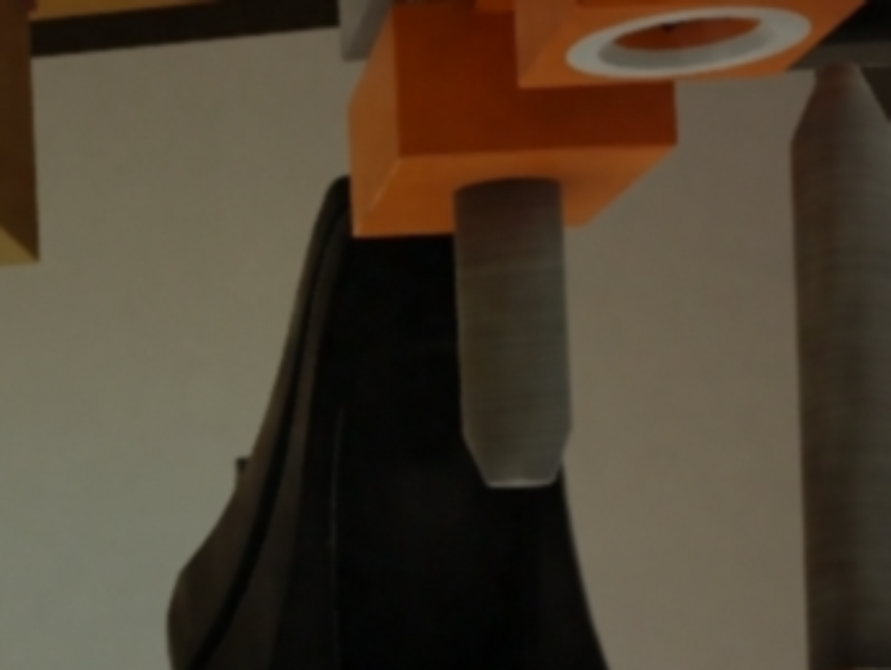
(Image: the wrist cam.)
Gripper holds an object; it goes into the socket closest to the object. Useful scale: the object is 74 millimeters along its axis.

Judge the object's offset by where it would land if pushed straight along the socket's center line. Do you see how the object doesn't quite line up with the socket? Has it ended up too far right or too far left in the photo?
It's ended up too far right.

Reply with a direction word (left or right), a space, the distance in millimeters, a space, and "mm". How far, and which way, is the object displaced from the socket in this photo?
right 9.0 mm

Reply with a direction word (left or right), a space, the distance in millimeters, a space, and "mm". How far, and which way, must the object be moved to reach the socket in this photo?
left 9.0 mm

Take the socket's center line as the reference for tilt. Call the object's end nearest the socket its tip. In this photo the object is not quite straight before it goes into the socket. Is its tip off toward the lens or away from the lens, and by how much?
Away from the lens, 14°
